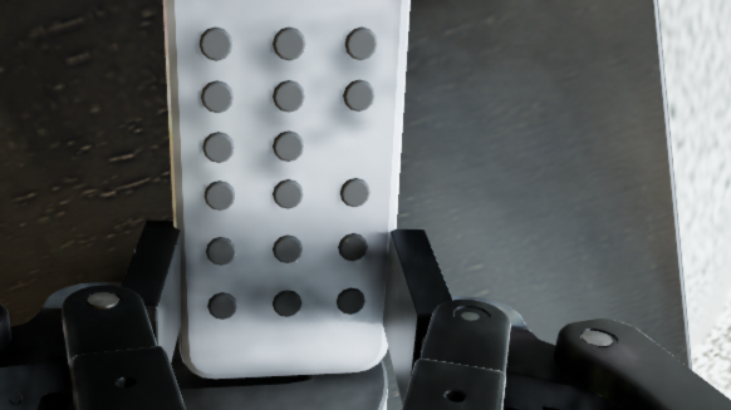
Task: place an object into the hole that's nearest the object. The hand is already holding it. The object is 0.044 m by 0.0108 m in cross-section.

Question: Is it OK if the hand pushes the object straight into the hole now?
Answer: Not yet. Tilt the object's back end 4 deg nearer to the camera, pivoting on its leading end. Shift the object 16 mm to the left. Then guide it straight in.
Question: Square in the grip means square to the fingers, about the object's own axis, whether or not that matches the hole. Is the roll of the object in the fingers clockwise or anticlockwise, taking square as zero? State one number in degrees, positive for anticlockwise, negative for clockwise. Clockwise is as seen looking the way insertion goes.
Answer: 5
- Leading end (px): [284, 367]
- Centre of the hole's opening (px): [210, 371]
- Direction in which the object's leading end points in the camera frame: [-0.02, 0.91, 0.42]
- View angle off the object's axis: 59 deg
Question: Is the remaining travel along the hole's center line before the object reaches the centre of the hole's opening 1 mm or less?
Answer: Yes
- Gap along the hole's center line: 1 mm
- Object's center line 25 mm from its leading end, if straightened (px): [285, 265]
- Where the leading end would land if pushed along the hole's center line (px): [284, 370]
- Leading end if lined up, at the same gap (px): [210, 368]
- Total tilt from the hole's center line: 4 deg
